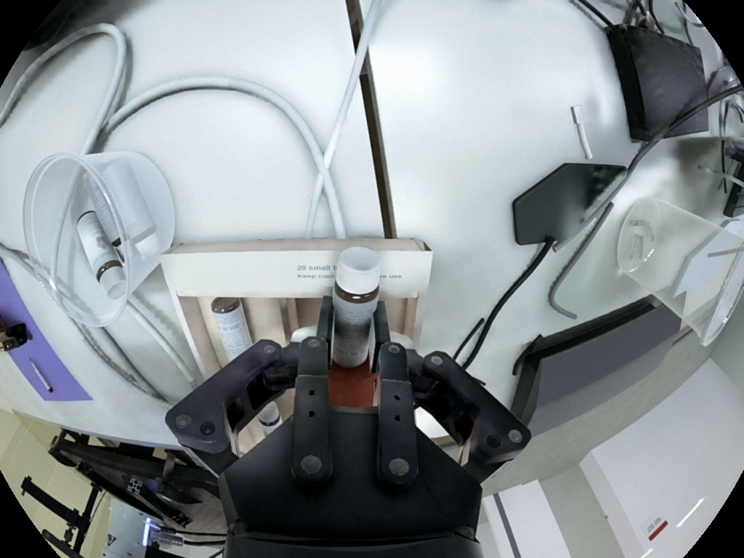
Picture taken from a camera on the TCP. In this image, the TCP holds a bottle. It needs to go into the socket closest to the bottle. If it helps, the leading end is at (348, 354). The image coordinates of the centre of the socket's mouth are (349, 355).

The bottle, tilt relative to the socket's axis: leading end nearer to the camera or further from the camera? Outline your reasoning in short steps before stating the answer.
Leading end at (348, 354)
50 mm back along its center line: (355, 300)
If it were straight, that would be at (346, 289)
The difference has a component of 9.3 px nearer to the camera
At about 0.94 px/mm, that's 9.3 / 0.94 = 9.9 mm
Its back end leans asin(9.9 / 50) = 11° that way, so its leading end points further from the camera
Answer: further
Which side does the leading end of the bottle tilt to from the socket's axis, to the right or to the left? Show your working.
Leading end at (348, 354)
50 mm back along its center line: (355, 300)
If it were straight, that would be at (346, 289)
The difference has a component of 7.7 px to the right
At about 1.82 px/mm, that's 7.7 / 1.82 = 4.2 mm
Its back end leans asin(4.2 / 50) = 5° that way, so its leading end points to the left
Answer: left
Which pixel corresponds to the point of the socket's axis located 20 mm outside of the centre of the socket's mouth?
(348, 332)
